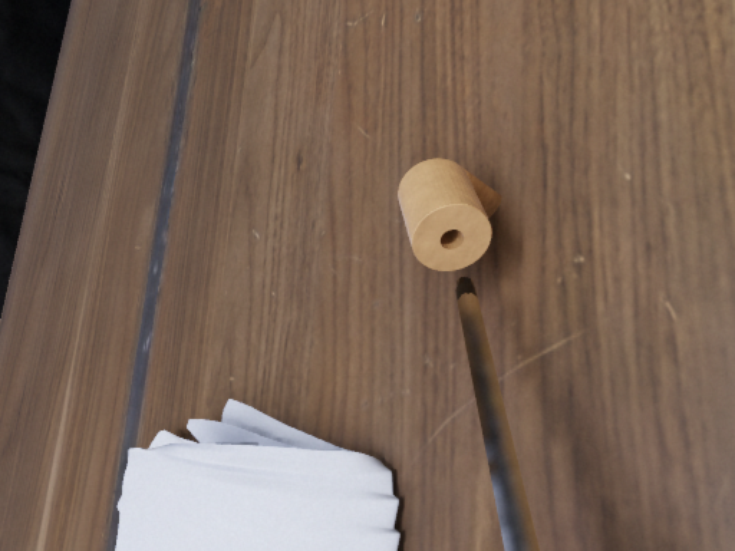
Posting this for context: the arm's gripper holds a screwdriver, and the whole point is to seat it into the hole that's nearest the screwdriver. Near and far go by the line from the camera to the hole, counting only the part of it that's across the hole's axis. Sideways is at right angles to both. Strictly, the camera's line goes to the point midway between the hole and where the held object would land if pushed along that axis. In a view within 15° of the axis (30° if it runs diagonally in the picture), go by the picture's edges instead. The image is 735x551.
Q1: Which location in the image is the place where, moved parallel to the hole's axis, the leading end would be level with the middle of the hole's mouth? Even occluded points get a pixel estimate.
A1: [456, 261]
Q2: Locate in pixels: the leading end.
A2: [462, 279]
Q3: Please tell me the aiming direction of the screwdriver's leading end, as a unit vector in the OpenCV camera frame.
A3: [0.02, -0.53, 0.85]
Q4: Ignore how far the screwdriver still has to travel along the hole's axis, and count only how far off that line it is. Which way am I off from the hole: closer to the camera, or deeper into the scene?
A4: Deeper into the scene.
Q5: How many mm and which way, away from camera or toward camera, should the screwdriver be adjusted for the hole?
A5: 10 mm toward the camera.
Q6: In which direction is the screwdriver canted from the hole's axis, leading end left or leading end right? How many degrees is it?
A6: Right, 4°
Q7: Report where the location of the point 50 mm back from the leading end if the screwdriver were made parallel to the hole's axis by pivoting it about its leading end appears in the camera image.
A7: [505, 393]
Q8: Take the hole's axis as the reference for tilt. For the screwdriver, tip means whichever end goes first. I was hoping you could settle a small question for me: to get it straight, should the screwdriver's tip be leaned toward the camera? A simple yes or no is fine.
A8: Yes
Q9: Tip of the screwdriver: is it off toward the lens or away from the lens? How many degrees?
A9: Away from the lens, 8°
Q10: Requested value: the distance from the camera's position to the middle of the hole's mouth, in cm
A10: 20.4 cm
